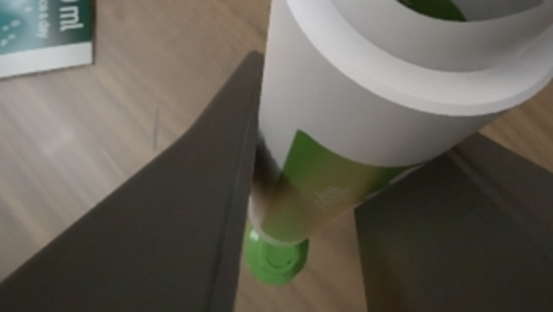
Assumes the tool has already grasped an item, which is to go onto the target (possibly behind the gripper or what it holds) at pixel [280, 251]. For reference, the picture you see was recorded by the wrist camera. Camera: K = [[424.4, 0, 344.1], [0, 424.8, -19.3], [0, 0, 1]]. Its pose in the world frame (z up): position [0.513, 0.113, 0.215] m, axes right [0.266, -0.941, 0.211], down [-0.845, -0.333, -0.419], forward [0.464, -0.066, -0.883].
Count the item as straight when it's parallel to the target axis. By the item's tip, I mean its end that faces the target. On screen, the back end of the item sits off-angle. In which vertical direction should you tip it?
Down

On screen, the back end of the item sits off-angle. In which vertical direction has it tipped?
Up

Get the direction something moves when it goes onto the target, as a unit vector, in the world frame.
[0.00, 0.00, -1.00]

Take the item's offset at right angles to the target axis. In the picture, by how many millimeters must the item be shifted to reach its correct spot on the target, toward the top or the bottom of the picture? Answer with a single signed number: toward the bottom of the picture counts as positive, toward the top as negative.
+10.9 mm

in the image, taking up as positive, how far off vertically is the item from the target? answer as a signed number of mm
+10.9 mm

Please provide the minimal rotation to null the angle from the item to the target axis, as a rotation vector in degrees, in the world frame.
[3, -10, 0]

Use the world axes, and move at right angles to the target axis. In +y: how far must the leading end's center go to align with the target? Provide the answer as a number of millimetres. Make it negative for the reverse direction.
-3.2

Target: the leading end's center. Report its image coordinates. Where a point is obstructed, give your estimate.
[286, 203]

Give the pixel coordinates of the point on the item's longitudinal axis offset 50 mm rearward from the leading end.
[319, 148]

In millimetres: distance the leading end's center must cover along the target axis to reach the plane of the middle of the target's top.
Can't tell exactly from nearly end-on: roughly 8 to 21 mm. A side view would settle it.

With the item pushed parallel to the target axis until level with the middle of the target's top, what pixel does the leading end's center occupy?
[281, 201]
